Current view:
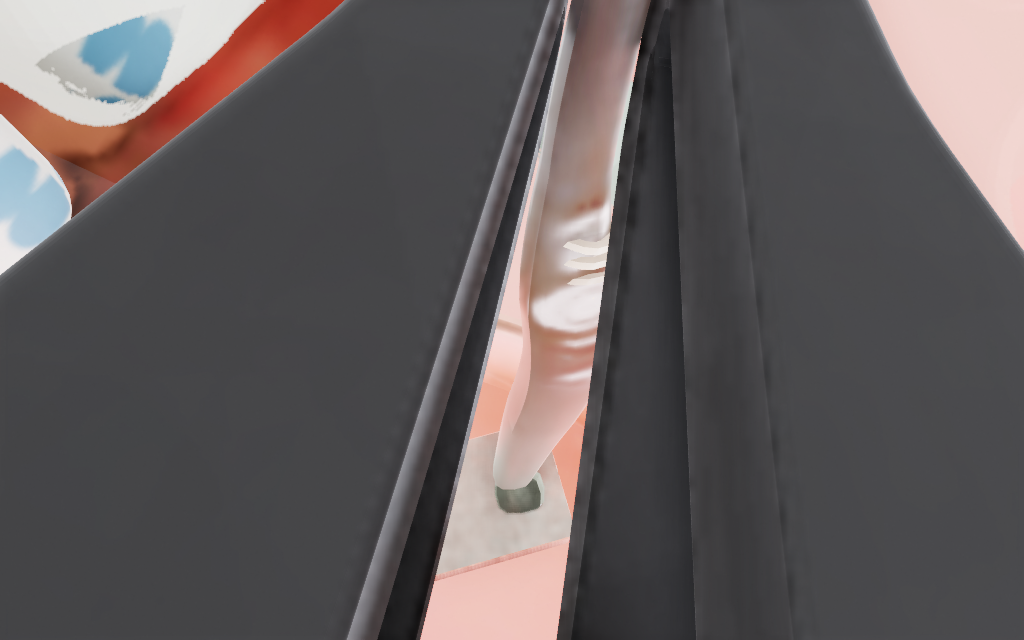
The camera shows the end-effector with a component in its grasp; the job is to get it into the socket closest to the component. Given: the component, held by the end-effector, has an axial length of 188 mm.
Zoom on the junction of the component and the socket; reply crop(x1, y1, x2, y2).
crop(440, 400, 580, 540)
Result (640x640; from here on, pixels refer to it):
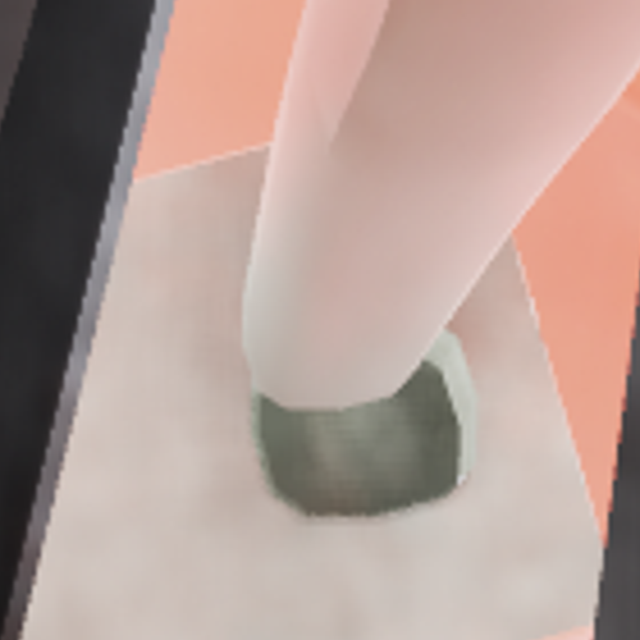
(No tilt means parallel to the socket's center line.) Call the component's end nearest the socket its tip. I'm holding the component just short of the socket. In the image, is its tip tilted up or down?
Down
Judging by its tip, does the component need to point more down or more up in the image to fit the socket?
up
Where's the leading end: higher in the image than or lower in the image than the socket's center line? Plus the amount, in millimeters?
higher, 3 mm
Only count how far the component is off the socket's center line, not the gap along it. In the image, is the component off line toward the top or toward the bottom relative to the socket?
Toward the top
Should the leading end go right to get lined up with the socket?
yes
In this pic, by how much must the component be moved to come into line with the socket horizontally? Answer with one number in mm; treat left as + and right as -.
-2 mm
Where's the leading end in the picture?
[330, 332]
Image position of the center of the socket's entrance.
[363, 414]
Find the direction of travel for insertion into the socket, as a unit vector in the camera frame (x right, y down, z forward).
[-0.04, 0.29, 0.96]
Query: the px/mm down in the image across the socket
21.9
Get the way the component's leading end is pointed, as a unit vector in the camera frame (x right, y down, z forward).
[-0.07, 0.36, 0.93]
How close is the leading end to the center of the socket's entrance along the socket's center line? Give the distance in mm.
Unclear from nearly end-on: probably 2 to 23 mm. A side view would settle it.
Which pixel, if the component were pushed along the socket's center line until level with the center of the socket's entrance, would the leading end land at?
[325, 348]
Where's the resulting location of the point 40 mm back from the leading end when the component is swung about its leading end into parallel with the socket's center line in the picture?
[374, 182]
